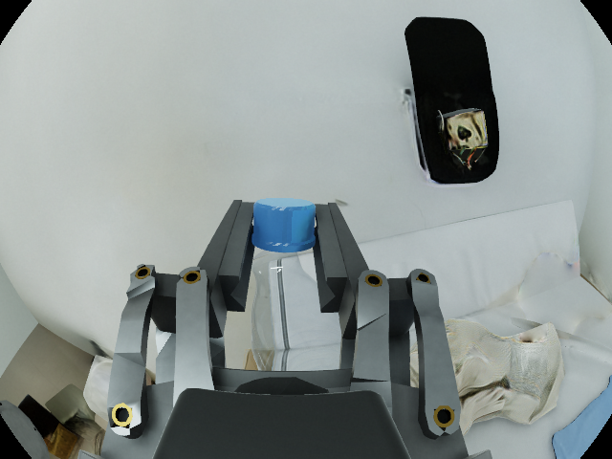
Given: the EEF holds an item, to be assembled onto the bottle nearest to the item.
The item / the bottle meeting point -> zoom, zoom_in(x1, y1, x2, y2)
zoom_in(210, 180, 330, 300)
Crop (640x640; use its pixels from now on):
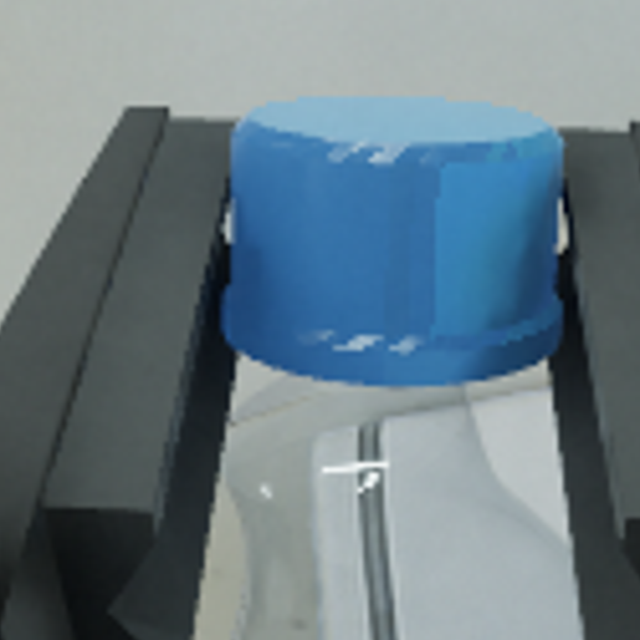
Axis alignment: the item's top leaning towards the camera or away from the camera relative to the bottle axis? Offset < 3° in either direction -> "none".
Away
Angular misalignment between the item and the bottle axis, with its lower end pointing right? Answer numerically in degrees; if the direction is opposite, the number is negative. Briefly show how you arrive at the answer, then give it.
Lower end at (391, 328)
20 mm back along its center line: (398, 125)
If it were straight, that would be at (339, 141)
The difference has a component of 62.5 px right
At about 10.85 px/mm, that's 62.5 / 10.85 = 5.8 mm
Its top leans asin(5.8 / 20) = 17° that way, so its lower end points left
=> -17
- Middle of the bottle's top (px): (340, 418)
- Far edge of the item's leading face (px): (367, 281)
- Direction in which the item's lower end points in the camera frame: [-0.05, 0.96, 0.26]
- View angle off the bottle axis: 59°
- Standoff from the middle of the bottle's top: 8.1 mm
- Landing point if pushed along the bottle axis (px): (411, 396)
